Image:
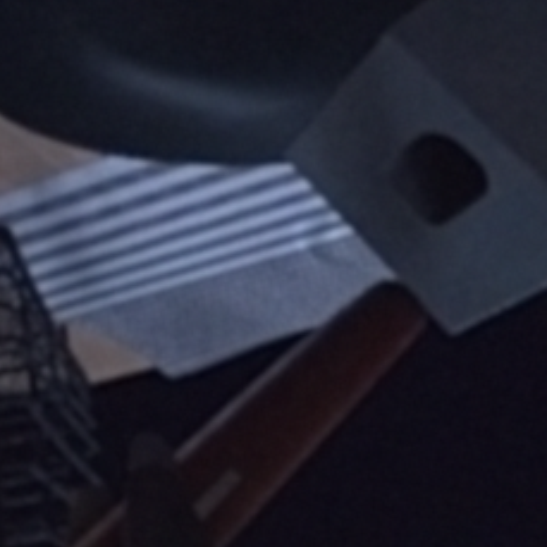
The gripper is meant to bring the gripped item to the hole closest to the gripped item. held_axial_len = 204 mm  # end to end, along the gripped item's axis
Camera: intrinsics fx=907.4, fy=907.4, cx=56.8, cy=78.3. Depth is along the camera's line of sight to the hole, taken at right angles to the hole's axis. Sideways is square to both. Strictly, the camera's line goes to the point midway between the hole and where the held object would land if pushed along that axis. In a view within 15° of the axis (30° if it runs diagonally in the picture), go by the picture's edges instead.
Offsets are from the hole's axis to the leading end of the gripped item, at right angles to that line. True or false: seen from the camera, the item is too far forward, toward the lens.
False
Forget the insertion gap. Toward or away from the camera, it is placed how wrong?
Too far away from the camera
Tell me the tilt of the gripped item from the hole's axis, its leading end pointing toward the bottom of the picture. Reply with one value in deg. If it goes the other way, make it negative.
1
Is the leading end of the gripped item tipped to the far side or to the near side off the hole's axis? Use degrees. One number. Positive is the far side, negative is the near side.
22
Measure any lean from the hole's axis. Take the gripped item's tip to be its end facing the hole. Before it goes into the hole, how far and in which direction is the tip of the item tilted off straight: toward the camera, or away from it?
22° away from the camera
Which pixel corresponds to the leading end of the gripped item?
(384, 313)
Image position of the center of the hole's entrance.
(435, 177)
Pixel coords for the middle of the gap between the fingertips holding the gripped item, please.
(119, 458)
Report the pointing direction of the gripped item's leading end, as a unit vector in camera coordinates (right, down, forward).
[0.66, -0.21, 0.72]
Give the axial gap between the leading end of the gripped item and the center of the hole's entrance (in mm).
9.5 mm
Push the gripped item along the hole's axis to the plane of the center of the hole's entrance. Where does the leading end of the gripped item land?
(415, 283)
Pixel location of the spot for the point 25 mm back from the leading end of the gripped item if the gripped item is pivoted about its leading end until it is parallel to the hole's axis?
(295, 402)
